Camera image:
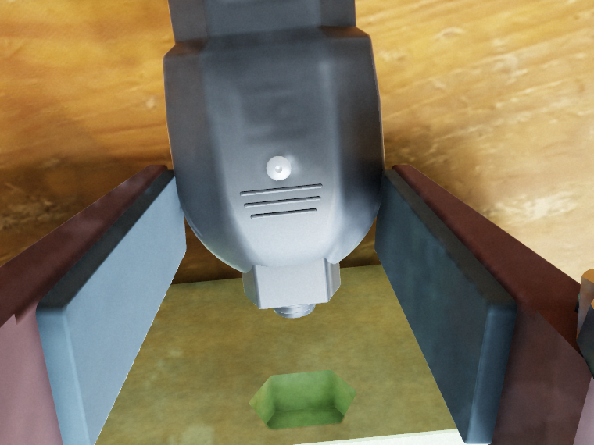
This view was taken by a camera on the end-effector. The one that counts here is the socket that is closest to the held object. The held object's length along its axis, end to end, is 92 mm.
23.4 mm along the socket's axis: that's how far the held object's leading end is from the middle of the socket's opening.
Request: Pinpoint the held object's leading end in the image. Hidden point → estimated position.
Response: [294, 308]
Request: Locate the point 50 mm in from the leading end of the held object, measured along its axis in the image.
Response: [271, 90]
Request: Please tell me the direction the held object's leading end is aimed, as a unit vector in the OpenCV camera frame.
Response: [0.10, 0.94, 0.31]
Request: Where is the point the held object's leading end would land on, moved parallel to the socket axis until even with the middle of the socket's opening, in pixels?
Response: [303, 391]
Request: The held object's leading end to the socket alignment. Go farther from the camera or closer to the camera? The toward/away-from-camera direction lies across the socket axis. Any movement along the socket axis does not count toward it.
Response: Closer
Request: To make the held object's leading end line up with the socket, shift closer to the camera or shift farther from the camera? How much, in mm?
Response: Closer, 2.3 mm
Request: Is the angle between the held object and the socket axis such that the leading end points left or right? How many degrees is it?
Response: 0°
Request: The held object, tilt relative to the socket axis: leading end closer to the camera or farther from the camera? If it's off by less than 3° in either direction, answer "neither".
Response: neither
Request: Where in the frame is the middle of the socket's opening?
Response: [302, 397]
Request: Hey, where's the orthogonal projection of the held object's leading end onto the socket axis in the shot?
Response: [294, 313]
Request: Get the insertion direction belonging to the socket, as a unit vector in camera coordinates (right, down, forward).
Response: [0.09, 0.95, 0.31]
